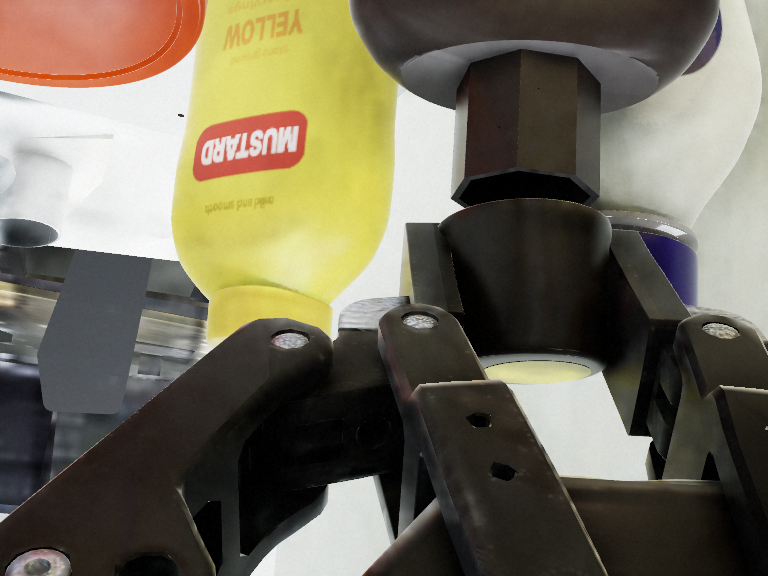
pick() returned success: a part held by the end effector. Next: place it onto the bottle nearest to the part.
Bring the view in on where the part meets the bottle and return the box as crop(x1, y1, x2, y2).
crop(360, 80, 720, 440)
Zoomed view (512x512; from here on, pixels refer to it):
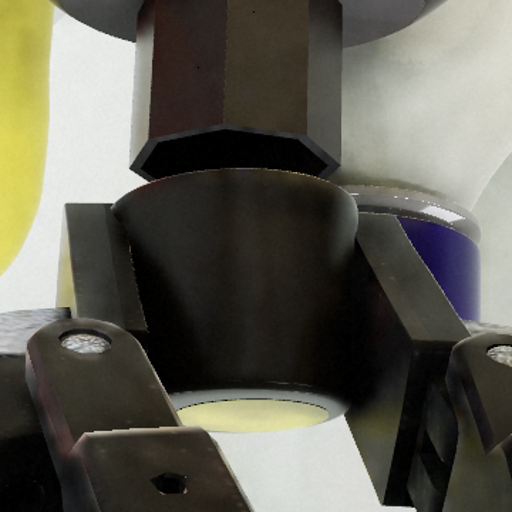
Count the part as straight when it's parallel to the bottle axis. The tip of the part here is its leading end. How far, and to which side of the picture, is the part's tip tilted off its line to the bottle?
3.2° to the left
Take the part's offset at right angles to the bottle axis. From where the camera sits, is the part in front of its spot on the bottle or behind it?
behind
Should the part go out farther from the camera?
No
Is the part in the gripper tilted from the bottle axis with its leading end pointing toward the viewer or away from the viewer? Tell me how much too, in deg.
Away, 0.3 deg
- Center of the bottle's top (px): (233,167)
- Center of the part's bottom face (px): (230,214)
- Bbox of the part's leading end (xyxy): [108, 167, 357, 254]
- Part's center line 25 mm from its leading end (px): (235,403)
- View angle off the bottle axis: 67.6 deg
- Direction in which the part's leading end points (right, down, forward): [0.02, -0.96, 0.30]
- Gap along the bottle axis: 4 mm
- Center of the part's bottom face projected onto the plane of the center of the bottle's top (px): (231,186)
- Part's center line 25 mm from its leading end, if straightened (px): (224,403)
